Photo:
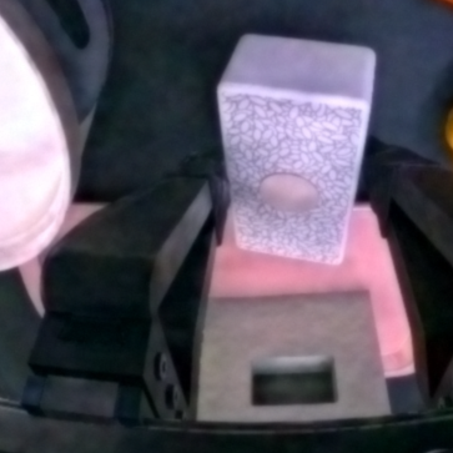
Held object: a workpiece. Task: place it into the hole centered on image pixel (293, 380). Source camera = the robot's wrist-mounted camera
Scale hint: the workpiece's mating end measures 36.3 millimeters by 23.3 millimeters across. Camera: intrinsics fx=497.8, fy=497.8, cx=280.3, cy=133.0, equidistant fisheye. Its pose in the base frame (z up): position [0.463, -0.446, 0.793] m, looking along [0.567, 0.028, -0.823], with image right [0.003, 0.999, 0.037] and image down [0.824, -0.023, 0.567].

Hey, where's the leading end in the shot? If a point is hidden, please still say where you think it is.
(294, 230)
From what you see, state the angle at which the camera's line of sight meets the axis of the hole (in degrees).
27 degrees
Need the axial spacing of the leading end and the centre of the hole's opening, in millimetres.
75.9 mm
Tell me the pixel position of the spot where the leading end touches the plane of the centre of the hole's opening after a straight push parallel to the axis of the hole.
(293, 344)
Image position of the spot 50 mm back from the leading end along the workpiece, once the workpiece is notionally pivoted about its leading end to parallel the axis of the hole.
(295, 106)
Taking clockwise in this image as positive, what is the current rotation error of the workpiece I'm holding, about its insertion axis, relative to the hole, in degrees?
+13°
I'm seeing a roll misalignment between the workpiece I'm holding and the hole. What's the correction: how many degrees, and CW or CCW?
13° CCW
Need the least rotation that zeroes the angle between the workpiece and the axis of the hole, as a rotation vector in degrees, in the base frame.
[0, -10, 0]
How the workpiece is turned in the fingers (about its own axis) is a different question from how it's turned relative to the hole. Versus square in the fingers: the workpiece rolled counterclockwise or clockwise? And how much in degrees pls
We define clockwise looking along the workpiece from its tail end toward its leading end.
clockwise, 13 degrees
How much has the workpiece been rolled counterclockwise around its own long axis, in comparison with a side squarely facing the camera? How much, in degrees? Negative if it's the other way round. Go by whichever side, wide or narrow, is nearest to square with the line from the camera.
-10
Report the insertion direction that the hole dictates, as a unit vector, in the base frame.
[1.00, 0.01, 0.00]
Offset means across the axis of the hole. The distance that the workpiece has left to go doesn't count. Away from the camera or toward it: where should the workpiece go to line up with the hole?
Toward it
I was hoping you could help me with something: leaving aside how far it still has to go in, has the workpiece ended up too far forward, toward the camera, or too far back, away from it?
back
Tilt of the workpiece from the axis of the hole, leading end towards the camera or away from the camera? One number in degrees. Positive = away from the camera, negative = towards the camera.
10
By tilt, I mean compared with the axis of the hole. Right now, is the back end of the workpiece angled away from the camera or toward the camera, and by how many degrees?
Toward the camera, 10 degrees
